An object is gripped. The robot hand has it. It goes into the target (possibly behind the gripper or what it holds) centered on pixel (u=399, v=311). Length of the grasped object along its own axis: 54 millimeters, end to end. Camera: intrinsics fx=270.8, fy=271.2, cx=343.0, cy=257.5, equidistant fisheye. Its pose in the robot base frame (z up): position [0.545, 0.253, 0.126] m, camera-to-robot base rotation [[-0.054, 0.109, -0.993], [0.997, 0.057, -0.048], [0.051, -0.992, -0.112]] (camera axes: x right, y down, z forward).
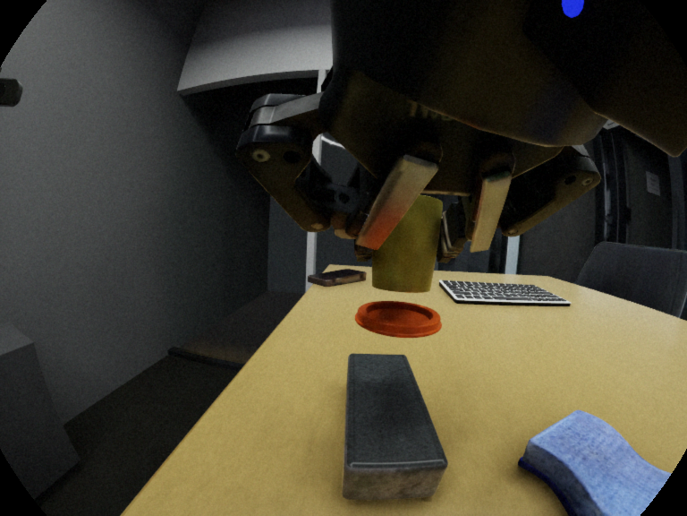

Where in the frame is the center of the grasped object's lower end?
[401, 288]

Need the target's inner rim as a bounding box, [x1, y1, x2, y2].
[367, 302, 432, 323]

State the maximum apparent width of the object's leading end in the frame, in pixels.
59

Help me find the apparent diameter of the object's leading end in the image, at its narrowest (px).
7

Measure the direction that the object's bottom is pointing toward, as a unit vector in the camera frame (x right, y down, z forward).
[-0.07, 1.00, 0.02]

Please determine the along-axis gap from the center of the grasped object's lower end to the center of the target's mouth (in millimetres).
12

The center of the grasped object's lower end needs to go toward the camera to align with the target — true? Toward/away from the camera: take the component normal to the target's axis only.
Yes

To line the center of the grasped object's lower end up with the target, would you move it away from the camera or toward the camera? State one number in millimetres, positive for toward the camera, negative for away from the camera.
+10

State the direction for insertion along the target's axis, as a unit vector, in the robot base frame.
[0.00, 0.00, -1.00]

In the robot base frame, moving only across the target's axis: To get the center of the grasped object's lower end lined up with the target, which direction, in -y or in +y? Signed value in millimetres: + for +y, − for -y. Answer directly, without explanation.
-1

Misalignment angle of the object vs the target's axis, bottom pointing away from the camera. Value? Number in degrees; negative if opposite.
-5

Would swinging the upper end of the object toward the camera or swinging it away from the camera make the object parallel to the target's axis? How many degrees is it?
5° toward

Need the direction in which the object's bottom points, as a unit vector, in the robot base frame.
[0.09, -0.01, -1.00]
